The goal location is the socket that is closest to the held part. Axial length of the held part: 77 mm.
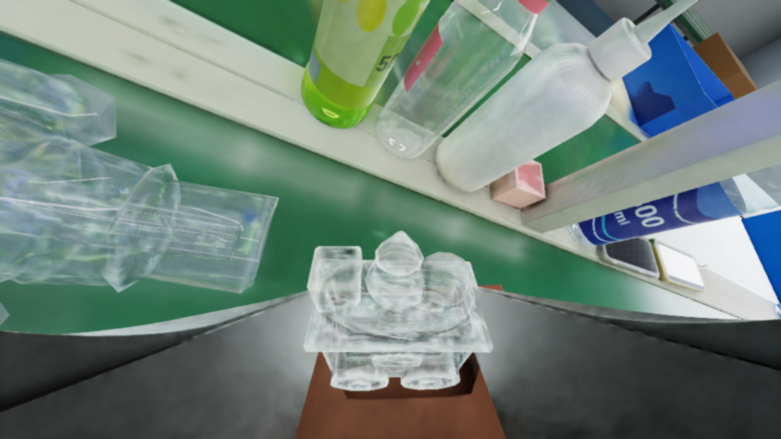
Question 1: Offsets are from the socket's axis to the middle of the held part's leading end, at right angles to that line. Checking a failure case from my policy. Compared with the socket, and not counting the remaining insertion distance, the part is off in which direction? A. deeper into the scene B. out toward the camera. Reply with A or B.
A

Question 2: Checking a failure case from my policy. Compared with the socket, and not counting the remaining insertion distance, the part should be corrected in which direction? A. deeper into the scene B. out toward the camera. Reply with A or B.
B

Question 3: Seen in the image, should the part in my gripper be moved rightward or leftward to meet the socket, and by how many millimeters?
Rightward, 5.6 mm

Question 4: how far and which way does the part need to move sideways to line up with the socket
5.6 mm right

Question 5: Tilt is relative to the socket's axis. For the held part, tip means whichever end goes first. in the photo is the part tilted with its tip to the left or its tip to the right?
left

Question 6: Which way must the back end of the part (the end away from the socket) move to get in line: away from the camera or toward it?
Away from the camera

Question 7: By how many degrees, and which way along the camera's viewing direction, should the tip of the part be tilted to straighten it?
10° toward the camera

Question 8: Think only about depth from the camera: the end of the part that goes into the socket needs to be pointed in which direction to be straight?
Toward the camera
